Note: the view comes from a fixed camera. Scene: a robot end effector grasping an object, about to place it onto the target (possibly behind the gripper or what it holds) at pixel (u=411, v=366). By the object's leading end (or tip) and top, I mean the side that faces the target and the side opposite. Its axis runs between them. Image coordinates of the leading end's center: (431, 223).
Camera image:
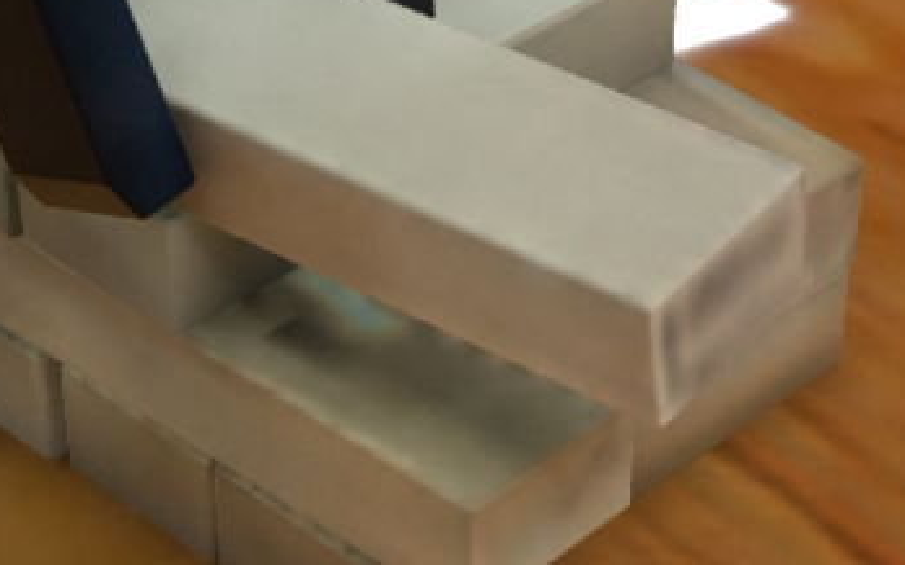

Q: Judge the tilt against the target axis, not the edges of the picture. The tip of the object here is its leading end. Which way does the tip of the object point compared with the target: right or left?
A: Right
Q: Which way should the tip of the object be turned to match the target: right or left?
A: Left
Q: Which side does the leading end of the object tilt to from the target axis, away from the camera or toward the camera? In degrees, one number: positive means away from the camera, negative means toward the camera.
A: 3.0
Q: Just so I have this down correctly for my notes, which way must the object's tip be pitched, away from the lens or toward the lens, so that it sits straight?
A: Toward
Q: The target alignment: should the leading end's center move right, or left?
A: Left
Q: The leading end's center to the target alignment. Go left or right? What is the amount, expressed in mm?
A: 2.1 mm left
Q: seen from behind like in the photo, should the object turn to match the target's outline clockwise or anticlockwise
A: clockwise
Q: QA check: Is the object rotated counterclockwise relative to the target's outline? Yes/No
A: Yes
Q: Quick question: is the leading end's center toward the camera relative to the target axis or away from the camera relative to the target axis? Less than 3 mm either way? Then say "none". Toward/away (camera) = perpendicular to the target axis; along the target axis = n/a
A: none
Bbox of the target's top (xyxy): [182, 234, 641, 513]
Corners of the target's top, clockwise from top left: (182, 338), (356, 234), (641, 395), (472, 513)
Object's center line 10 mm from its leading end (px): (417, 141)
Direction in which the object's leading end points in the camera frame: [0.05, 0.74, 0.67]
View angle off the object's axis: 51.8 degrees
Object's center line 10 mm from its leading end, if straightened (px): (430, 137)
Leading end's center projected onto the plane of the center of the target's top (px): (432, 362)
